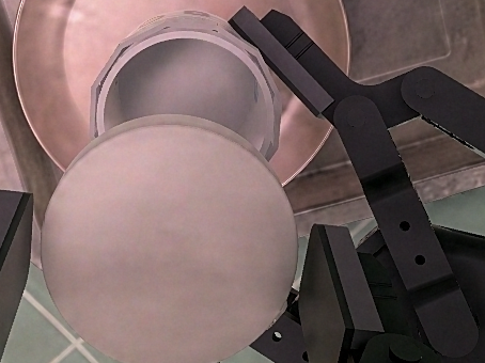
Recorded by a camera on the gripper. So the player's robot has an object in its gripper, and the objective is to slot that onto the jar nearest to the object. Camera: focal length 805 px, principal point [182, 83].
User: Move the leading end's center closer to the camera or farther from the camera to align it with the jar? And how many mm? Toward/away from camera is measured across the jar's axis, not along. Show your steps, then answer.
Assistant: Leading end at [177, 238], jar at [185, 119]
Gap along the axis ≈ 34.9 mm
Pushed straight on, it lands at [177, 186]
Its miss has a component of 67.3 px farther from the camera
Scale that way ≈ 3.72 px/mm
Offset = 67.3 / 3.72 = 18.1 mm
Answer: 18.1 mm closer
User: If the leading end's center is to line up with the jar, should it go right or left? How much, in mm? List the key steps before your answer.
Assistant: Leading end at [177, 238], jar at [185, 119]
Gap along the axis ≈ 34.9 mm
Pushed straight on, it lands at [177, 186]
Its miss has a component of 7.9 px left
Scale that way ≈ 3.87 px/mm
Offset = 7.9 / 3.87 = 2.0 mm
Answer: 2.0 mm right
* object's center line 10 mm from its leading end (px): [177, 255]
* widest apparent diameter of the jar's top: 178 px
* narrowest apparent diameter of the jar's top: 171 px
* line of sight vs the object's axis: 20°
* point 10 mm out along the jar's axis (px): [185, 129]
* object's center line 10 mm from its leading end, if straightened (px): [177, 257]
